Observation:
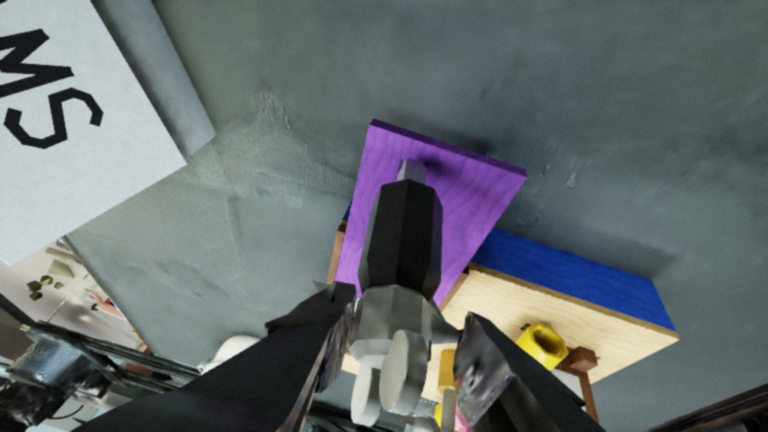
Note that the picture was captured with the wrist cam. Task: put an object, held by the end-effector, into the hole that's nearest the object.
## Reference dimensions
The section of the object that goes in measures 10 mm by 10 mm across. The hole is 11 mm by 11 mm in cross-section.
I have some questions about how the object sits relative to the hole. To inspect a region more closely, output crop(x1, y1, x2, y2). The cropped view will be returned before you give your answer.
crop(340, 110, 490, 260)
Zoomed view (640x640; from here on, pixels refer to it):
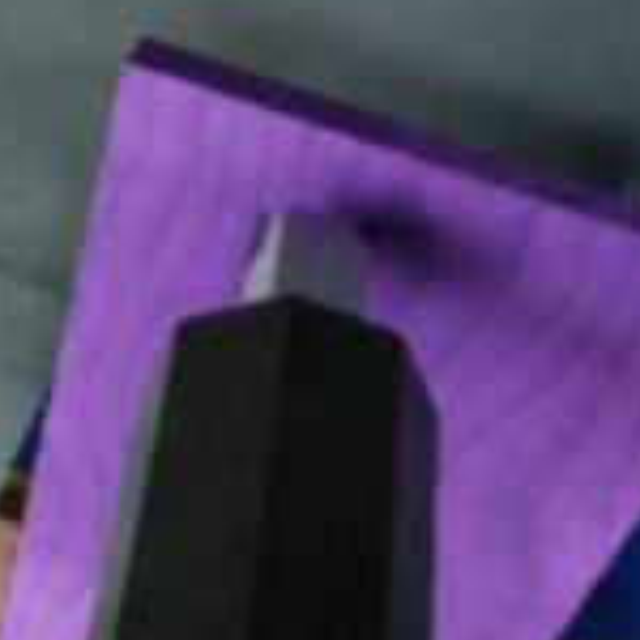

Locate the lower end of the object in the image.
(309, 238)

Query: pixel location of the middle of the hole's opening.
(301, 273)

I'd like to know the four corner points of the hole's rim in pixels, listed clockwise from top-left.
(266, 214), (368, 249), (335, 330), (238, 297)

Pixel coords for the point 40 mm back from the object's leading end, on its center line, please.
(271, 535)

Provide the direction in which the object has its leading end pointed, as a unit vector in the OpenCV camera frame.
[0.14, -0.75, 0.65]

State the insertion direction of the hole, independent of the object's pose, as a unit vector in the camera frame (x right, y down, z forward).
[0.22, -0.65, 0.73]

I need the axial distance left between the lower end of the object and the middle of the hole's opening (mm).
3.9 mm

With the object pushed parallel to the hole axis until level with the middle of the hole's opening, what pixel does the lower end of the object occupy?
(315, 218)

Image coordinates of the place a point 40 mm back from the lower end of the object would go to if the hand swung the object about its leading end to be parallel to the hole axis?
(234, 491)

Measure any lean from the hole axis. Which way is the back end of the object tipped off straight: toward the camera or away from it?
The back end is tipped away from the camera.

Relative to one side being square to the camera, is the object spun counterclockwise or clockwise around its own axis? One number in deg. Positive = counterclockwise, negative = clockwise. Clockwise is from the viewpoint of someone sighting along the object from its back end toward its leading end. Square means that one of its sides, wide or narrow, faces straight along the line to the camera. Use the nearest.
-19

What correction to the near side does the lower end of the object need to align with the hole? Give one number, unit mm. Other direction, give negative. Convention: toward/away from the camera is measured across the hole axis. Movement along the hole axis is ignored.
-7.4

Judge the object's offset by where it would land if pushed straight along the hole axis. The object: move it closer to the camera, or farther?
Farther

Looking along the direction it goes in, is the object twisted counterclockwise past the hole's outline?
No.

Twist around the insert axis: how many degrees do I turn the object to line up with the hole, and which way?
8°, counterclockwise

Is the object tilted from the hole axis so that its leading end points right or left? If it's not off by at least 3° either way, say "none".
left

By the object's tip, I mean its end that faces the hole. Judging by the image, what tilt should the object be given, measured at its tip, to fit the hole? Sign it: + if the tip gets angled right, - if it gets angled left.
6°

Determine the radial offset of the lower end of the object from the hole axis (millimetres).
7.4 mm
